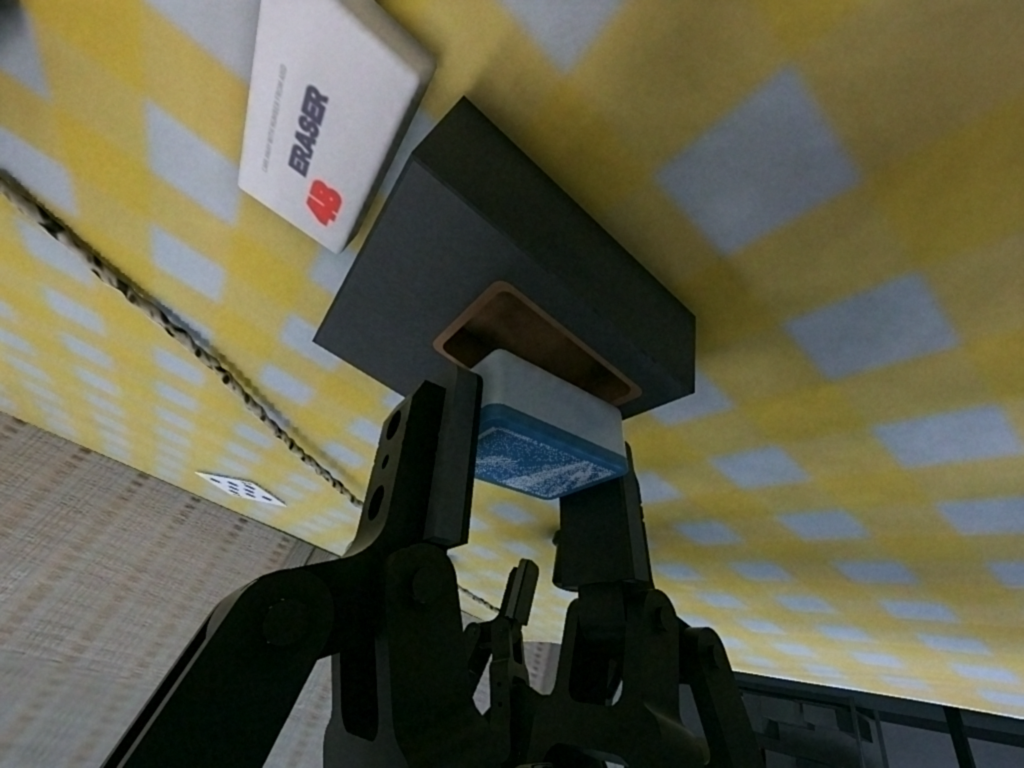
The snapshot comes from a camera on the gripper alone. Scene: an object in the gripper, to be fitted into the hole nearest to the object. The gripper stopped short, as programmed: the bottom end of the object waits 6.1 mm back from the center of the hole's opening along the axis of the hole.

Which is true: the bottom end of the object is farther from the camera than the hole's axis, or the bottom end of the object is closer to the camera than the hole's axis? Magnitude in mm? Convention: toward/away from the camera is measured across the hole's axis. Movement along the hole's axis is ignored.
Farther, 7 mm

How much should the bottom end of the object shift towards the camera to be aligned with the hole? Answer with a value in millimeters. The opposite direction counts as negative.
+7

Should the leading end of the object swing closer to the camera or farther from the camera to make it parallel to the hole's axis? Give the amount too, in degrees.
Farther, 1.5°

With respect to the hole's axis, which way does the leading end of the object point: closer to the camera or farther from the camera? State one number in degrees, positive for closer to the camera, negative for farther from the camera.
+1.5

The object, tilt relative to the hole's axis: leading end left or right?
Left

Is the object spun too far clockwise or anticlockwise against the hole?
clockwise

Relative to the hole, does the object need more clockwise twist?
No.
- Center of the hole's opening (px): (533, 368)
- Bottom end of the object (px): (527, 401)
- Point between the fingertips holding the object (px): (526, 436)
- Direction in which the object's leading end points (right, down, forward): [0.04, -0.83, 0.56]
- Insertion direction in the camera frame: [0.26, -0.77, 0.59]
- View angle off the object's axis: 58.4°
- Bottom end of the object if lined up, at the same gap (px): (528, 386)
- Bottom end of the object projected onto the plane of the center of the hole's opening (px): (532, 384)
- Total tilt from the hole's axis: 13.7°
